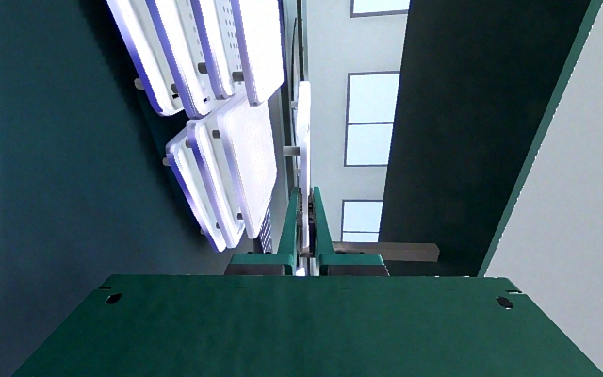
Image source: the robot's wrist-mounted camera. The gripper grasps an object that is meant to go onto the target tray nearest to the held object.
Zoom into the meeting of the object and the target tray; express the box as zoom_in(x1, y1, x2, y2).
zoom_in(70, 20, 360, 310)
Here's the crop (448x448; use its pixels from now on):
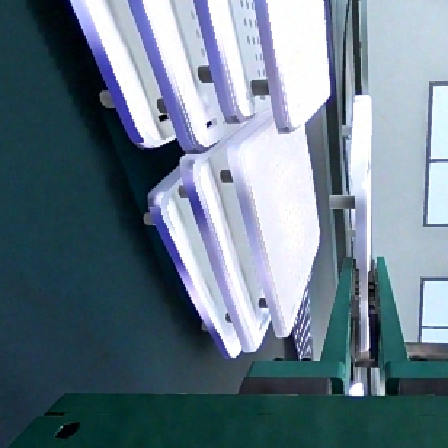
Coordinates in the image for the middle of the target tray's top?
(295, 211)
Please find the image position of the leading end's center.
(340, 222)
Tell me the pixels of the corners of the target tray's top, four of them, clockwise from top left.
(239, 147), (302, 95), (321, 240), (287, 346)
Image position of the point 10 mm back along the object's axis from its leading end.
(357, 222)
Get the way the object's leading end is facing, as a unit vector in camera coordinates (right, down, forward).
[-1.00, -0.01, 0.04]
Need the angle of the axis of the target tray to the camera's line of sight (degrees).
75 degrees
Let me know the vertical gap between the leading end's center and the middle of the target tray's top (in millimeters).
30 mm
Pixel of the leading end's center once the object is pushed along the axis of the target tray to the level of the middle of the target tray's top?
(293, 222)
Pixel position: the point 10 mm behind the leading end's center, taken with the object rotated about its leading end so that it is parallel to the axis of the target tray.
(357, 222)
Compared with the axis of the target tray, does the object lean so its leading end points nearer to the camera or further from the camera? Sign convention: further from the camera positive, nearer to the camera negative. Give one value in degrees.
-3
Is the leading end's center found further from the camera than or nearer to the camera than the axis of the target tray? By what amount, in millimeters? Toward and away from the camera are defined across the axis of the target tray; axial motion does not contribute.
Hard to tell from this view: somewhere between 10 mm nearer and 5 mm further. I'd look again from closer, or from another side.
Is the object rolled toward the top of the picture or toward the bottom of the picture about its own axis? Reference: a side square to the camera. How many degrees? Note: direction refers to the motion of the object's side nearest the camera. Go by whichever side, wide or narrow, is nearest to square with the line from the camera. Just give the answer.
down, 35 degrees
